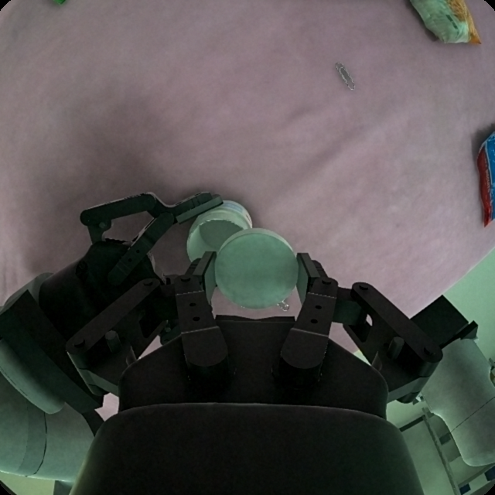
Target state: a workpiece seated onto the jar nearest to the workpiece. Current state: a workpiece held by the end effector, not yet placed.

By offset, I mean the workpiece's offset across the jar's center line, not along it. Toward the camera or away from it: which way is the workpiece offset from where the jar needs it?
Away
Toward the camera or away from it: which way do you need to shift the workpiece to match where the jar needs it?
Toward
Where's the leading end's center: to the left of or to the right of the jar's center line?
right
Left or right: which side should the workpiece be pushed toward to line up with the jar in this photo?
left
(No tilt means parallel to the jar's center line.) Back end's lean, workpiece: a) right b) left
b
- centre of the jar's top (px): (218, 248)
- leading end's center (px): (256, 265)
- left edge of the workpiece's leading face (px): (216, 262)
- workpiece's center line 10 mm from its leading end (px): (255, 272)
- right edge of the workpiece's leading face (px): (295, 269)
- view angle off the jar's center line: 26°
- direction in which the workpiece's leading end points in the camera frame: [0.05, -0.35, 0.94]
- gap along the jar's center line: 8 mm
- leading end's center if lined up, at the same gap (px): (217, 253)
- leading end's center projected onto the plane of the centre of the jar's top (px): (255, 260)
